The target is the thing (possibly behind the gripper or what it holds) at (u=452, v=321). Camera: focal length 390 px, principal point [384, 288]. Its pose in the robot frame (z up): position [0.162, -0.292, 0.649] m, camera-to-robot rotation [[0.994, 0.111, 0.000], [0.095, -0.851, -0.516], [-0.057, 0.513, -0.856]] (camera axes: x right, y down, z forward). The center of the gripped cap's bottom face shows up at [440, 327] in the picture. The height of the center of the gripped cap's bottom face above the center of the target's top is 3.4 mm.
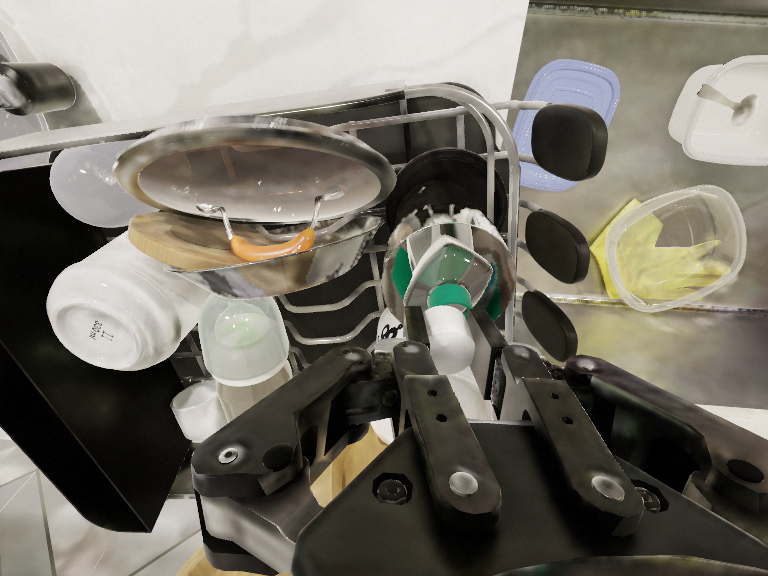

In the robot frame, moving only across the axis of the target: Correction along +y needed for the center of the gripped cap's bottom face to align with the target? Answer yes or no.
yes

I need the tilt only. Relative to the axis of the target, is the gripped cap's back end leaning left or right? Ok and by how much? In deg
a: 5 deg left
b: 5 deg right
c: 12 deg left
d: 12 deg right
b

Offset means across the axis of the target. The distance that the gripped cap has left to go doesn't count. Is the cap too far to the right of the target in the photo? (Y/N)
N

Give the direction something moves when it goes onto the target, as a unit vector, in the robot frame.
[0.00, 0.00, -1.00]

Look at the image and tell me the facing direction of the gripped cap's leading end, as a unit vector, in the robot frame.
[-0.08, -0.03, -1.00]

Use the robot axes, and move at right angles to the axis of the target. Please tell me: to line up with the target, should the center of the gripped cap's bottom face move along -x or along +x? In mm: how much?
+x, 5.1 mm

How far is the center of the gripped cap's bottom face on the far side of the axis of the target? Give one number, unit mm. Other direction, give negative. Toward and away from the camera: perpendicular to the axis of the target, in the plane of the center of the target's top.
0.5

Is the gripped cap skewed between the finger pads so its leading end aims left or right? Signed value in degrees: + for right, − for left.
-1

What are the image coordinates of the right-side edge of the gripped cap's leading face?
[467, 323]

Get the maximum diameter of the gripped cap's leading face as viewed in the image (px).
53 px

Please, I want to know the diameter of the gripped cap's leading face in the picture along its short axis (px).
43 px

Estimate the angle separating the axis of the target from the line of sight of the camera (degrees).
36 deg

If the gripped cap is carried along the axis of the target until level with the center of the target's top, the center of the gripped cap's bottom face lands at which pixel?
[440, 323]
